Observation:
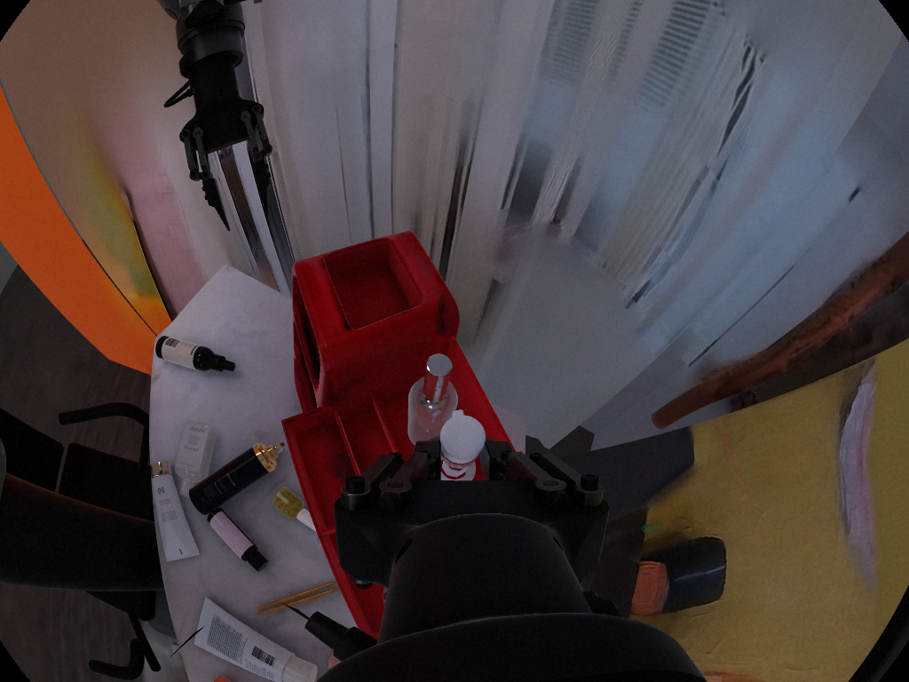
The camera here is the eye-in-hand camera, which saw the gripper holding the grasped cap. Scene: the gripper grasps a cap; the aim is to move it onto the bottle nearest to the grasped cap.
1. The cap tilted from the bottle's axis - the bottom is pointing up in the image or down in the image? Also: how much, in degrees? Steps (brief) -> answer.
Bottom at [459, 449]
30 mm back along its center line: [461, 441]
If it were straight, that would be at [466, 435]
The difference has a component of 5.5 px down in the image
At about 1.69 px/mm, that's 5.5 / 1.69 = 3.3 mm
Its top leans asin(3.3 / 30) = 6° that way, so its bottom points up in the image
Answer: 6° up
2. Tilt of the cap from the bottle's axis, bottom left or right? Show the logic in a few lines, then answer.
Bottom at [459, 449]
30 mm back along its center line: [461, 441]
If it were straight, that would be at [466, 435]
The difference has a component of 4.4 px left
At about 1.77 px/mm, that's 4.4 / 1.77 = 2.5 mm
Its top leans asin(2.5 / 30) = 5° that way, so its bottom points right
Answer: right
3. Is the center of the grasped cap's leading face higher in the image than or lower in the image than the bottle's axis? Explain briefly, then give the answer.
Bottom at [459, 449], bottle at [457, 460]
Gap along the axis ≈ 51.5 mm
Pushed straight on, it lands at [450, 466]
Its miss has a component of 6.2 px down in the image
Scale that way ≈ 1.25 px/mm
Offset = 6.2 / 1.25 = 5.0 mm
Answer: lower
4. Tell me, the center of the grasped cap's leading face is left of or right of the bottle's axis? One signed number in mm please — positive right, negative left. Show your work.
Bottom at [459, 449], bottle at [457, 460]
Gap along the axis ≈ 51.5 mm
Pushed straight on, it lands at [450, 466]
Its miss has a component of 6.6 px left
Scale that way ≈ 1.3 px/mm
Offset = 6.6 / 1.3 = 5.1 mm
Answer: -5.1
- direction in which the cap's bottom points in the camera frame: [-0.03, 0.43, 0.90]
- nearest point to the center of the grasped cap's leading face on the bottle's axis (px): [467, 442]
